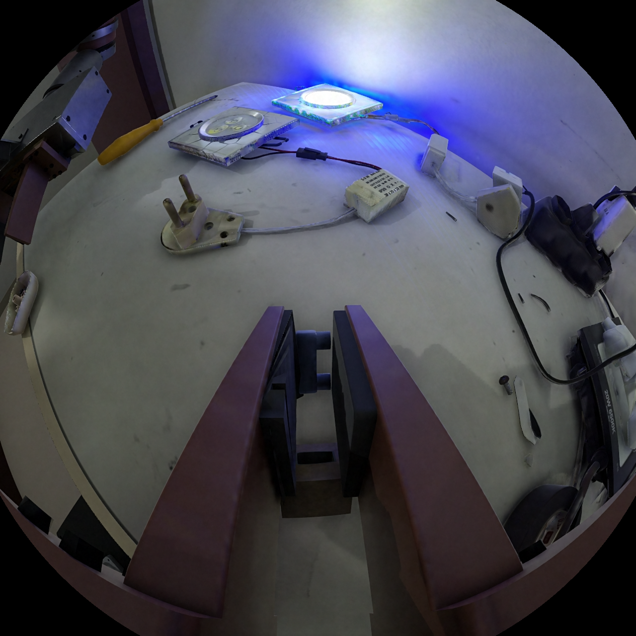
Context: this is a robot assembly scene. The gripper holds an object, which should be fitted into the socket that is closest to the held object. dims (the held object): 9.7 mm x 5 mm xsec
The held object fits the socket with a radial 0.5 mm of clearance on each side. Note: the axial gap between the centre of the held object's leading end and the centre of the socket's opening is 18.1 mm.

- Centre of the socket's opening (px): (315, 457)
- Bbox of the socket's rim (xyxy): [296, 450, 335, 464]
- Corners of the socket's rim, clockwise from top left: (296, 452), (331, 450), (335, 462), (296, 464)
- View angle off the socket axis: 53 deg
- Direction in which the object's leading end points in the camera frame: [0.02, 0.98, 0.20]
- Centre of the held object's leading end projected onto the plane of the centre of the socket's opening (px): (314, 442)
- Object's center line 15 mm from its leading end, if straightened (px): (313, 341)
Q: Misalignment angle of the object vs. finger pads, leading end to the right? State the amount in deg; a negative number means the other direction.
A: 0
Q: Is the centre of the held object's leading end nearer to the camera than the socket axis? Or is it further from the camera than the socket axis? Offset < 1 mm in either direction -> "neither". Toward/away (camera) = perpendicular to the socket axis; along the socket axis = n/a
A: Further
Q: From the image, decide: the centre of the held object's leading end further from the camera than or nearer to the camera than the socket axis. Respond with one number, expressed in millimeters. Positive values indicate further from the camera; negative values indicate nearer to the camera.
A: 8
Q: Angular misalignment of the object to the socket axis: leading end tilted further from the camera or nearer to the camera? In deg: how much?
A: Further, 7 deg
